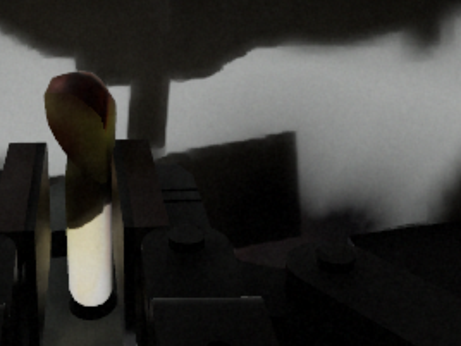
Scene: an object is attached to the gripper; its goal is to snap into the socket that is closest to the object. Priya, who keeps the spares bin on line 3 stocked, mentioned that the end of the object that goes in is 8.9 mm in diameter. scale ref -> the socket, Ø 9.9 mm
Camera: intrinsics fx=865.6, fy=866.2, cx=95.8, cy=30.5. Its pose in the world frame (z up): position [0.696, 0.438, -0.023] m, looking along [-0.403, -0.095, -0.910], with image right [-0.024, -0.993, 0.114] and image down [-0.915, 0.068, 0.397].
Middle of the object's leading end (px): (91, 291)
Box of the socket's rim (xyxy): [68, 286, 117, 320]
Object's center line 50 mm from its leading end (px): (85, 103)
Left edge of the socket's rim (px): (68, 307)
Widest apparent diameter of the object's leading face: 43 px
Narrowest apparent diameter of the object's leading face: 35 px
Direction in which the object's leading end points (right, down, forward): [0.02, 0.82, 0.58]
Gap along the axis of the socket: 0.2 cm
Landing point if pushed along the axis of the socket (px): (92, 300)
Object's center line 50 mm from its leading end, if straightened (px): (55, 75)
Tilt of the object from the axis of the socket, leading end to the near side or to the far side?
Far side
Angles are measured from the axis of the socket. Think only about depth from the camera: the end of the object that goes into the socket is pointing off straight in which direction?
Away from the camera
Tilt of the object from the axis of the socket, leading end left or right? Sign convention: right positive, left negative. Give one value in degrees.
-5
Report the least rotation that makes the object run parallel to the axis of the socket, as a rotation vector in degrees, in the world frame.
[-1, 11, 5]
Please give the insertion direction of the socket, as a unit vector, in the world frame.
[-0.99, -0.10, 0.00]
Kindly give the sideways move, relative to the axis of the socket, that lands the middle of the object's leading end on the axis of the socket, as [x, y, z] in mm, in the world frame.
[0.0, 0.0, 0.6]
